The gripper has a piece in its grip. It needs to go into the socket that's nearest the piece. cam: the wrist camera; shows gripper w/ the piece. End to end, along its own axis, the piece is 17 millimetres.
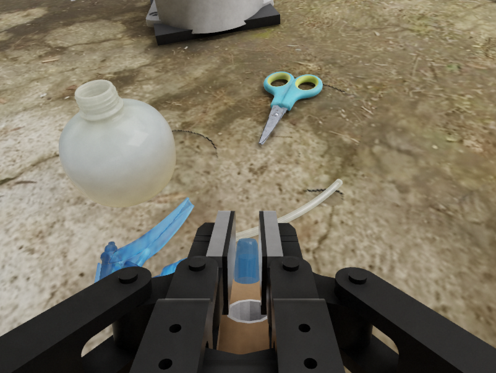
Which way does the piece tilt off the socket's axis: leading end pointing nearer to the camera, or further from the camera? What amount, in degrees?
nearer, 4°

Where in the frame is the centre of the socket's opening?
[249, 310]

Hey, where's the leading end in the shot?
[246, 279]

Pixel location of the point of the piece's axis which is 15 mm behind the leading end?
[247, 244]

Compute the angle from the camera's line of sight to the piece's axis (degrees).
71°

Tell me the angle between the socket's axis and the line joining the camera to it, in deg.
62°

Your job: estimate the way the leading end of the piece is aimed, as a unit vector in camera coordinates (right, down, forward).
[-0.01, 1.00, 0.05]

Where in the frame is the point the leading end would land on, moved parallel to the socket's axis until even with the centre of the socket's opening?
[247, 310]
